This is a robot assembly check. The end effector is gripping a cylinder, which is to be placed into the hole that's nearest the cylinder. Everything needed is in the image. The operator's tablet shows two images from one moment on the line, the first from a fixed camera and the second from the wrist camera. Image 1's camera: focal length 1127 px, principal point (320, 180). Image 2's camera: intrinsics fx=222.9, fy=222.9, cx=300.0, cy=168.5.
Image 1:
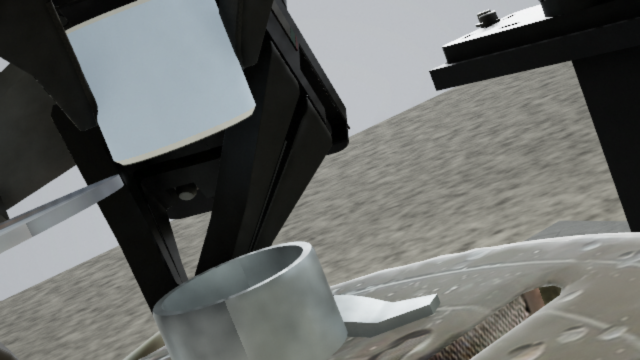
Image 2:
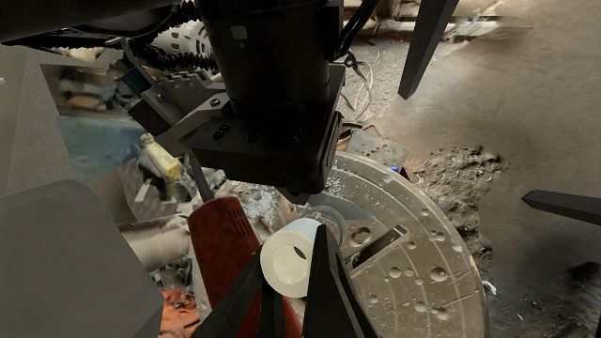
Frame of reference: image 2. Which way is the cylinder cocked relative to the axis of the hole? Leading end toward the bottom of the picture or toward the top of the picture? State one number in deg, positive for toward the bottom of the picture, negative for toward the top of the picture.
0
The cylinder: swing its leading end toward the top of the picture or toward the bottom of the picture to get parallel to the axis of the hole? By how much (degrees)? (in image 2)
0 deg
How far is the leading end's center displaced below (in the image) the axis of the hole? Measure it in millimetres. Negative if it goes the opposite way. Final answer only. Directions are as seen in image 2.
-2.9
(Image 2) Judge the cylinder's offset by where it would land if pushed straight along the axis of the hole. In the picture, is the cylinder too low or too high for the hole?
It's too high in the picture.
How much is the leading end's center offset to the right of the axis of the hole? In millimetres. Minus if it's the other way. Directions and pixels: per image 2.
+1.9
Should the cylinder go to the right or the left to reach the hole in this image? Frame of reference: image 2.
The left
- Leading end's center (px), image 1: (187, 138)
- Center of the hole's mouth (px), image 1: (232, 277)
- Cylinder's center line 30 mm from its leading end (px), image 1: (137, 14)
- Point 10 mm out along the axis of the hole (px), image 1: (215, 237)
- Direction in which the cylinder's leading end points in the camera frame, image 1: [0.36, 0.92, 0.16]
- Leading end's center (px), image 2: (307, 244)
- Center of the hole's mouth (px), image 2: (317, 234)
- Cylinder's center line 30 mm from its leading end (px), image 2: (290, 262)
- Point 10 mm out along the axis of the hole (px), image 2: (314, 237)
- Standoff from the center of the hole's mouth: 33.2 mm
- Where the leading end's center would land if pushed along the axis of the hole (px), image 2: (320, 230)
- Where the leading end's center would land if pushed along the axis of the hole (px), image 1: (242, 270)
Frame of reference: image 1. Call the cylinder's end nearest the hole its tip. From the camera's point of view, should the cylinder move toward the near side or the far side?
Toward the near side.
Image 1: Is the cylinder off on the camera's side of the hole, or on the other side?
the other side
